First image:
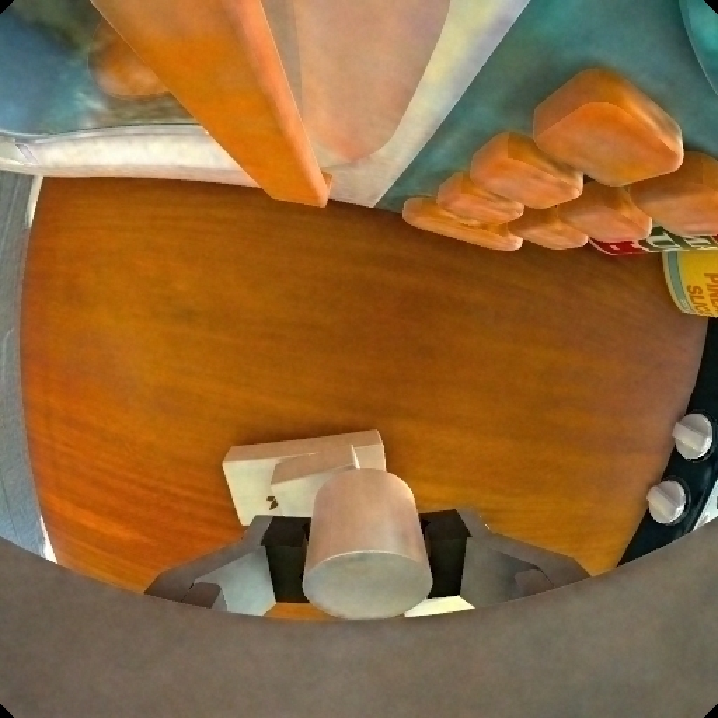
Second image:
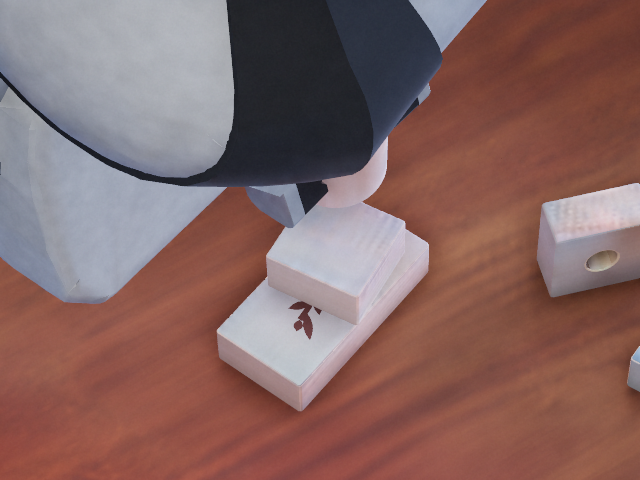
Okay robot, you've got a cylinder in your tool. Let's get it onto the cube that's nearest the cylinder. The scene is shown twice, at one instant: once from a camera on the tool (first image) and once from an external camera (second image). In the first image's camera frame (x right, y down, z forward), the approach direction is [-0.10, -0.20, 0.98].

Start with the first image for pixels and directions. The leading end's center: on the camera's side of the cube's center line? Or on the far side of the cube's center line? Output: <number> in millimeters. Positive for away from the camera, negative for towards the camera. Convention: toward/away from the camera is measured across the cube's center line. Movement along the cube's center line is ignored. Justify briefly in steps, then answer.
The first image: leading end at [364, 507], cube at [325, 510]
The second image: leading end at [335, 163], cube at [335, 238]
Let g be the gap along the axis, d the offset away from the first image's camera, and s the offset to the right in the first image
s ≈ 12.0 mm
In the first image it looks -0.5 mm out along the axis: 0.6 g + 0.8 d - 0.07 s = -0.5
In the second image it looks 21.2 mm out along the axis: 0.57 g - 0.55 d + 0.61 s = 21.2
Solving: g = 14.4 mm, d = -10.3 mm
=> -10.3
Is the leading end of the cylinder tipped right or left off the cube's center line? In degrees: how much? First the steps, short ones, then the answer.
Leading end at [364, 507]
20 mm back along its center line: [366, 559]
If it were straight, that would be at [373, 554]
The difference has a component of 7.5 px left
At about 4.15 px/mm, that's 7.5 / 4.15 = 1.8 mm
Its rear end leans asin(1.8 / 20) = 5° that way, so its leading end points right
=> 5 degrees right
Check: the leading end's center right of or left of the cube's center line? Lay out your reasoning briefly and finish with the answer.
Leading end at [364, 507], cube at [325, 510]
Gap along the axis ≈ 14.4 mm
Pushed straight on, it lands at [359, 482]
Its miss has a component of 36.4 px right
Scale that way ≈ 3.03 px/mm
Offset = 36.4 / 3.03 = 12.0 mm
=> Right
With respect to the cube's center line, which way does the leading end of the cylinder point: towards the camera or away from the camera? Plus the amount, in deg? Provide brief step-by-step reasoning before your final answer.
If it were straight, the cylinder would be seen about 37° from end-on
It's seen about 42° from end-on
Its rear end leans 42 - 37 = 5° away from the camera, so its leading end points towards the camera
=> 5 degrees towards
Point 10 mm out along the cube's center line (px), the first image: [326, 528]
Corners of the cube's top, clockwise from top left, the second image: [314, 180], [407, 220], [357, 298], [263, 256]
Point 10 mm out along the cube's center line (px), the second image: [335, 218]
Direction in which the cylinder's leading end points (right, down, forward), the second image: [0.01, 0.46, 0.89]
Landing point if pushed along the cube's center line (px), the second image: [336, 192]
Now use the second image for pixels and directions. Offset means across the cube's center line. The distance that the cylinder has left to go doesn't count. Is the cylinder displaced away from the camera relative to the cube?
Yes
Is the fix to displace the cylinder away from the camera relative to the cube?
No
